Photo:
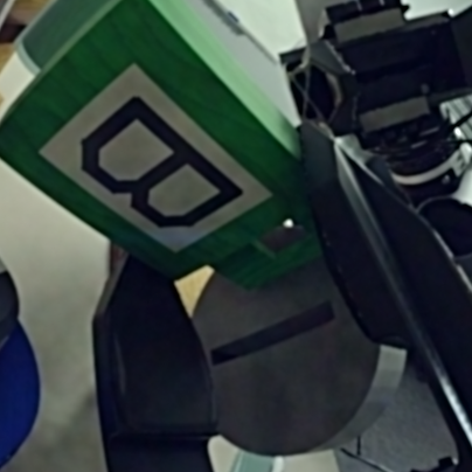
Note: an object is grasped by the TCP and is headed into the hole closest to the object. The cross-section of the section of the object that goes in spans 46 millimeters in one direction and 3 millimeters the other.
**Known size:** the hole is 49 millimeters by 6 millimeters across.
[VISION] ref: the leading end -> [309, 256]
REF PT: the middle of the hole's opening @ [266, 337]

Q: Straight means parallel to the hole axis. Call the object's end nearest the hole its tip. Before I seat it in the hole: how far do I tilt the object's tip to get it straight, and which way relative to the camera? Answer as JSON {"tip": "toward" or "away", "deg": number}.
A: {"tip": "away", "deg": 2}
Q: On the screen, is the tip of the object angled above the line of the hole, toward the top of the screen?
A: No
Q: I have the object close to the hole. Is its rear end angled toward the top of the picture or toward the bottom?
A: Top
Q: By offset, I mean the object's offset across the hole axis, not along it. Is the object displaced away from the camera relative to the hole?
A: No
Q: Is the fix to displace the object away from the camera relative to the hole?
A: Yes
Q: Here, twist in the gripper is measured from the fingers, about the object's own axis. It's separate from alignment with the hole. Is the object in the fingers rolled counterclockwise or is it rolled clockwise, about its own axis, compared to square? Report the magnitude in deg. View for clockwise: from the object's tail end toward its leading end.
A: Clockwise, 2°
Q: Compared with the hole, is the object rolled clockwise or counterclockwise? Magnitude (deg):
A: Counterclockwise, 2°
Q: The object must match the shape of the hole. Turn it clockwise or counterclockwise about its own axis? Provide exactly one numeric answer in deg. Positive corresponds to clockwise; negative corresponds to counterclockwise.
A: 2
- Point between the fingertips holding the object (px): [217, 179]
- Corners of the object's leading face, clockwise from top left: [247, 284], [375, 215], [378, 223], [248, 292]
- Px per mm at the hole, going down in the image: 3.1
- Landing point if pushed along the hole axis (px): [319, 262]
